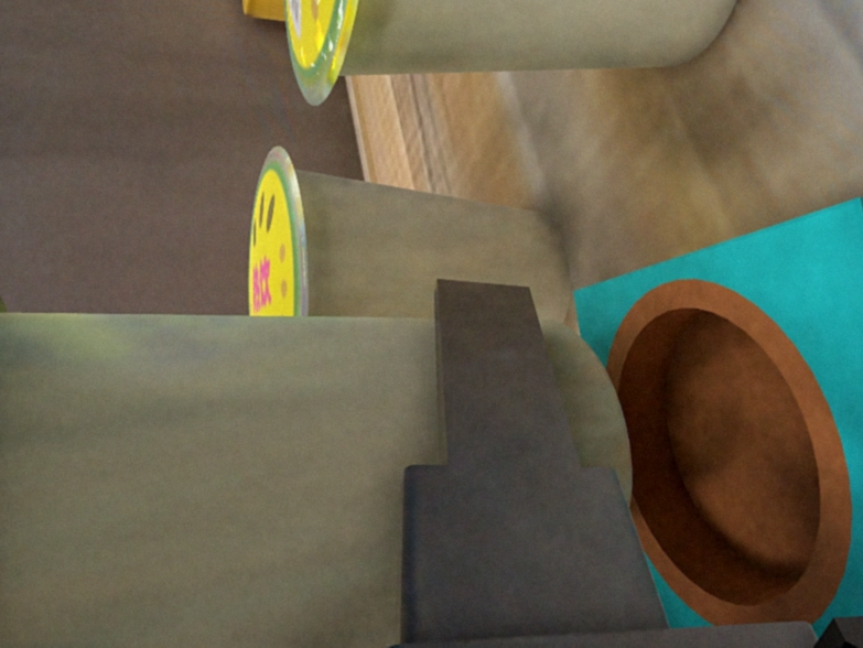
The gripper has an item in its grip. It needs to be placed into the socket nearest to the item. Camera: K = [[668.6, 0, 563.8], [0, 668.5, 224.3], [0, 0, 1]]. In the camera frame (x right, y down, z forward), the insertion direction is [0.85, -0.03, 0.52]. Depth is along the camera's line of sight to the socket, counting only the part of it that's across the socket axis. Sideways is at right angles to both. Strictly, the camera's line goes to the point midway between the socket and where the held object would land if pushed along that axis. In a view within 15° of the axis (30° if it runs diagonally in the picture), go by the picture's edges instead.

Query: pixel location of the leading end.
x=566, y=435
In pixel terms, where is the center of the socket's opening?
x=700, y=449
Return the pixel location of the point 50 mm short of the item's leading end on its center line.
x=347, y=488
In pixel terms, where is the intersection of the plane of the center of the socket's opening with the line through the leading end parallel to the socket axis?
x=627, y=422
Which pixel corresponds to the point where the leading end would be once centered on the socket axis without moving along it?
x=635, y=467
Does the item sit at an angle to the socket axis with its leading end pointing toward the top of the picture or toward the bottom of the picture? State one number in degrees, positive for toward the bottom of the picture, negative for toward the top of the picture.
-0.8
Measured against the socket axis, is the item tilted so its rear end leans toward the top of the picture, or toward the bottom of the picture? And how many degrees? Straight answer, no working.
Down, 0.8°
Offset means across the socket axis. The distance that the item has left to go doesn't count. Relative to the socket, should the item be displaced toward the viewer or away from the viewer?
Toward the viewer
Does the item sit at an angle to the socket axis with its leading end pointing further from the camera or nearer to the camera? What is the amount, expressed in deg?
Nearer, 1.1°
